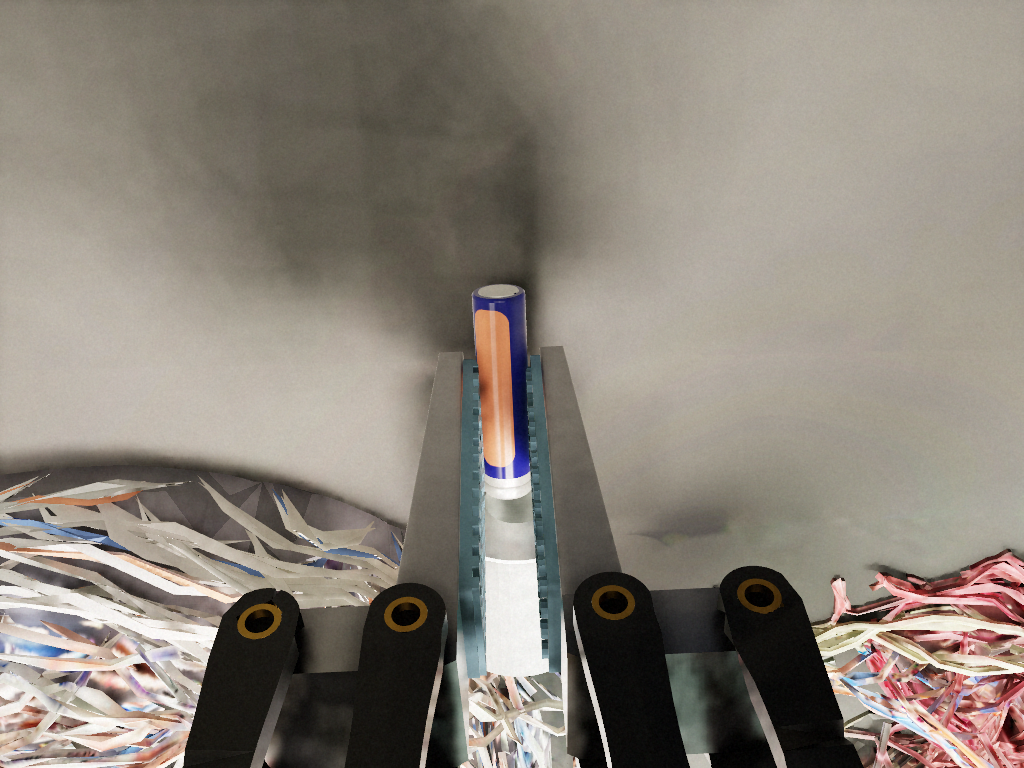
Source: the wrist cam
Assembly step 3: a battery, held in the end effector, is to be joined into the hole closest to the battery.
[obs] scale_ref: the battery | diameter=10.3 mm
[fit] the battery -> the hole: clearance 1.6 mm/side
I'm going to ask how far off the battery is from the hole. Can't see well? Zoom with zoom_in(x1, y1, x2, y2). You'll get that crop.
zoom_in(380, 300, 610, 530)
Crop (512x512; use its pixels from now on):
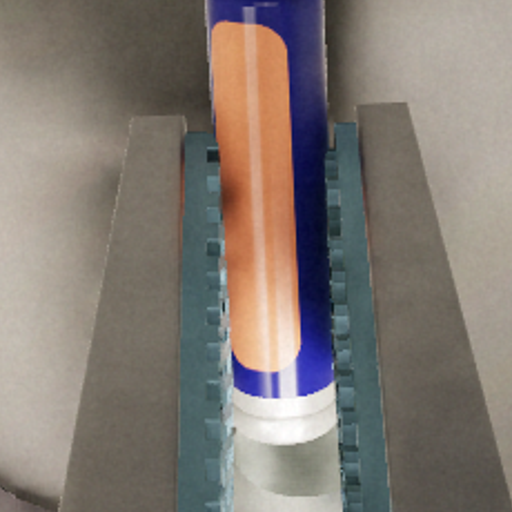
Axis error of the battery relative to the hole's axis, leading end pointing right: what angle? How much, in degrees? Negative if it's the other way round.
1
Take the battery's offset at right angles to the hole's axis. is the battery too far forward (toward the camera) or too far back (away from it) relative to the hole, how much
too far forward, 1 mm
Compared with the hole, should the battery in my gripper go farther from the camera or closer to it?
It should go farther from the camera.
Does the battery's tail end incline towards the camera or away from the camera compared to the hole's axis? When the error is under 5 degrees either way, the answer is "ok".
away
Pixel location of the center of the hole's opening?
(302, 445)
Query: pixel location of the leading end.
(285, 429)
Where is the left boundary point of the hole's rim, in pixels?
(232, 447)
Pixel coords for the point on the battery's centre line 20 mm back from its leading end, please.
(276, 236)
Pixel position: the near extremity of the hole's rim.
(304, 497)
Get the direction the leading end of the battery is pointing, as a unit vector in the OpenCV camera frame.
[0.04, 0.92, 0.39]
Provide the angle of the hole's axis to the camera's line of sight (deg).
45
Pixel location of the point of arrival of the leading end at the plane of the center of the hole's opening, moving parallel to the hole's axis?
(286, 450)
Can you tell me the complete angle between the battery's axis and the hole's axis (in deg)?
15
